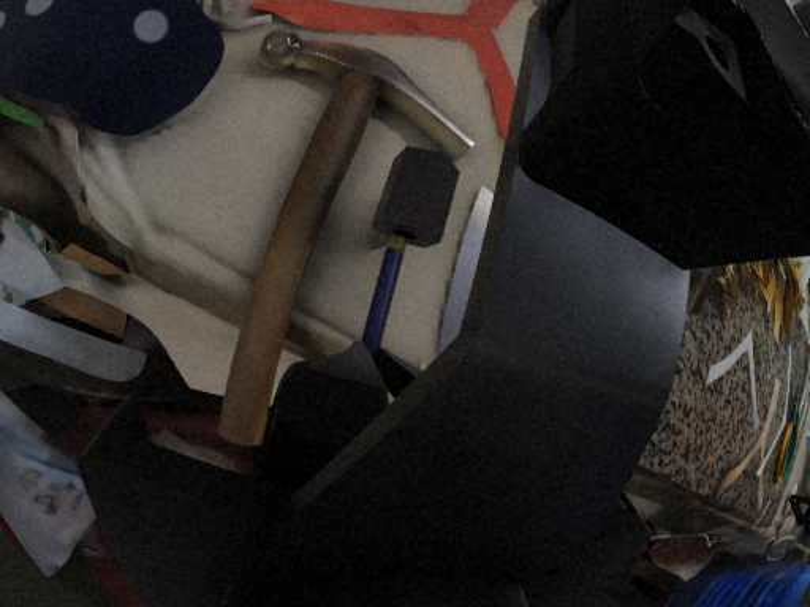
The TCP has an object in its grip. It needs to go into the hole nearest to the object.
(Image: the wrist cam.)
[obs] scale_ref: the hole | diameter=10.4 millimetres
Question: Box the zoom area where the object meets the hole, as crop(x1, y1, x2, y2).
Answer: crop(340, 160, 500, 320)
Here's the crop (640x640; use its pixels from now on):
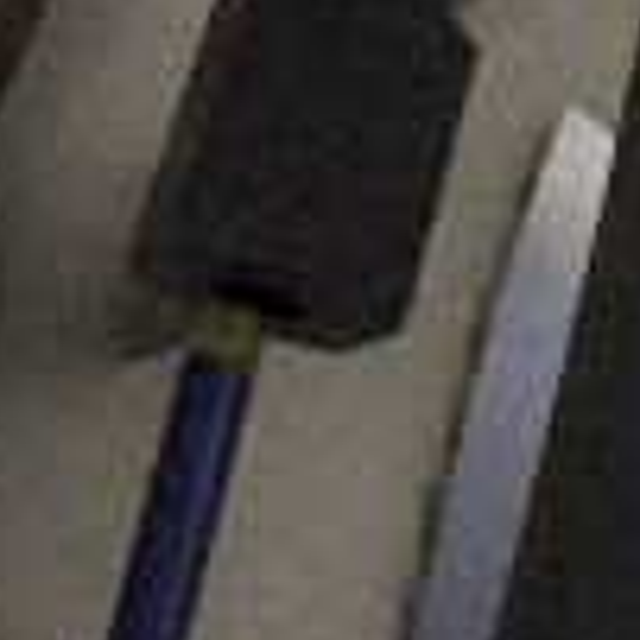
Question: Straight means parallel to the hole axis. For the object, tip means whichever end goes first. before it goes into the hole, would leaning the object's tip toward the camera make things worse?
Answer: no
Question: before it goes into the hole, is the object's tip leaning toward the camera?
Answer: no
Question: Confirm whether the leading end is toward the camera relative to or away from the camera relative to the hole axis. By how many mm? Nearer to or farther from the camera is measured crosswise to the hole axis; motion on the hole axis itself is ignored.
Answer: Unclear from this view: probably between 2.0 mm toward and 8.0 mm away. A closer look or another angle would help.
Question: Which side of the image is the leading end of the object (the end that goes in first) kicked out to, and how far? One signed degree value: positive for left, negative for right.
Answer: 2°
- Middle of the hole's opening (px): [260, 301]
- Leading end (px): [233, 315]
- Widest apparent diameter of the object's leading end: 73 px
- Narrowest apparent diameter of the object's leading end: 30 px
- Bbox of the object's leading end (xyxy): [198, 297, 269, 332]
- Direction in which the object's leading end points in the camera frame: [0.23, -0.94, 0.25]
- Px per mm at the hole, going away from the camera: 2.8
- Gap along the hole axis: 1.6 mm
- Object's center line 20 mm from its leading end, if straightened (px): [180, 491]
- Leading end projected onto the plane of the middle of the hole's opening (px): [237, 302]
